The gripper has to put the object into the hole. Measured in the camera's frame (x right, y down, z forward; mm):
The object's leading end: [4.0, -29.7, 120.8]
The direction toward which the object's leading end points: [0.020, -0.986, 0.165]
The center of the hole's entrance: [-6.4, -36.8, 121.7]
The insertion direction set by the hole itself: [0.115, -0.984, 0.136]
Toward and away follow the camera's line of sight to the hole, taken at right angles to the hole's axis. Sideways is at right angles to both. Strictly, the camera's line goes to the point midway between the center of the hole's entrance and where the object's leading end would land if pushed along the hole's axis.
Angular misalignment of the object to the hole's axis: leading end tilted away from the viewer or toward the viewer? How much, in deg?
2 degrees away
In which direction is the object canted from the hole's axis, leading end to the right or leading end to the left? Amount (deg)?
5 degrees left
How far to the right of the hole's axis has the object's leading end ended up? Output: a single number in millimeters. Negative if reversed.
11
